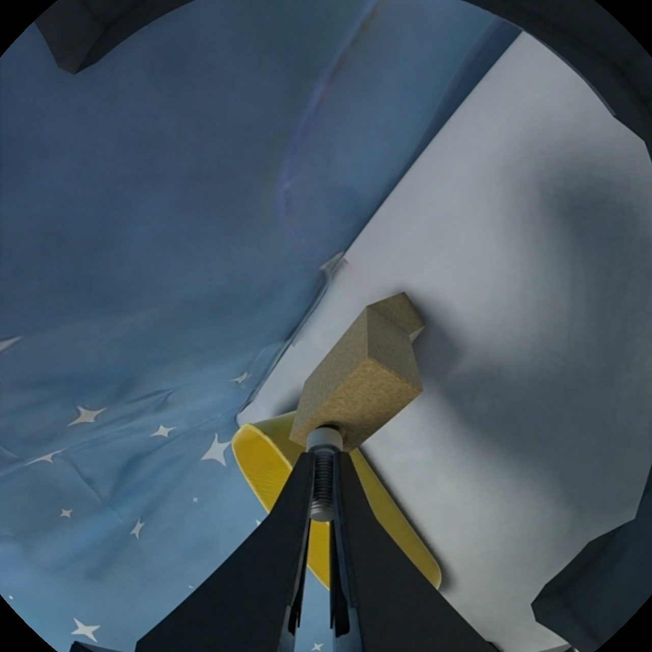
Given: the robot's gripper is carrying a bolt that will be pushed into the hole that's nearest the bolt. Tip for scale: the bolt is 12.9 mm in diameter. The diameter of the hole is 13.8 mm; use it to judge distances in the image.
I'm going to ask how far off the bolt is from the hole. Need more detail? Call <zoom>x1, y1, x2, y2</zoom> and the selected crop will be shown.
<zoom>250, 380, 410, 540</zoom>
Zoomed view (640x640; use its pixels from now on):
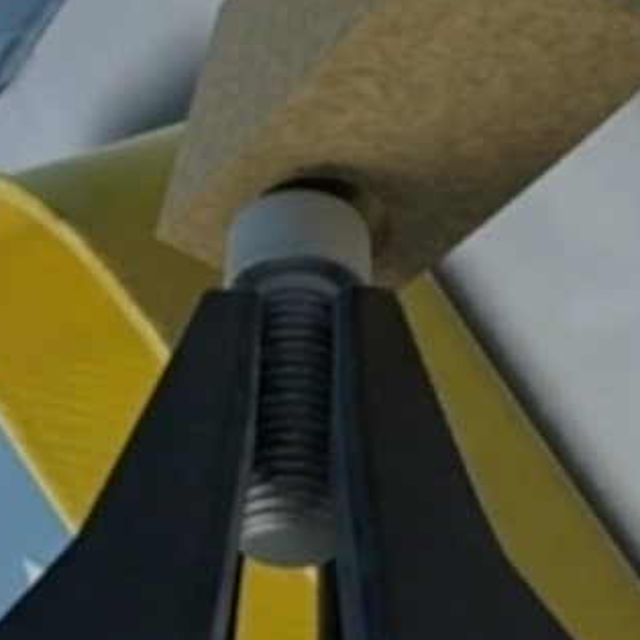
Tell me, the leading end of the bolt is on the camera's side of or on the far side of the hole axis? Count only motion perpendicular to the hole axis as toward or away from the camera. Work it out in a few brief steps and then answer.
Leading end at (299, 233), hole at (321, 224)
Gap along the axis ≈ 3.8 mm
Pushed straight in, it lands at (303, 203)
Its miss has a component of 18.7 px towards the camera
Scale that way ≈ 6.75 px/mm
Offset = 18.7 / 6.75 = 2.8 mm
Final answer: Camera's side
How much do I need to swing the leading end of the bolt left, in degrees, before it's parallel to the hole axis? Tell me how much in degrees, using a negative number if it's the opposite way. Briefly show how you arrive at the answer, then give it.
Leading end at (299, 233)
30 mm back along its center line: (289, 518)
If it were straight, that would be at (253, 515)
The difference has a component of 36.5 px right
At about 13.25 px/mm, that's 36.5 / 13.25 = 2.8 mm
Its tail end leans asin(2.8 / 30) = 5° that way, so its leading end points left
Final answer: -5
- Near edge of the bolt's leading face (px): (305, 186)
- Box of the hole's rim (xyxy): [250, 176, 394, 269]
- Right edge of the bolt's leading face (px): (368, 237)
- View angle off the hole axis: 49°
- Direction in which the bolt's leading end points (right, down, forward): [0.02, -0.46, 0.89]
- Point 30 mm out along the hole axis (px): (283, 493)
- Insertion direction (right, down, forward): [0.11, -0.45, 0.88]
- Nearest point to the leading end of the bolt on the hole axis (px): (317, 254)
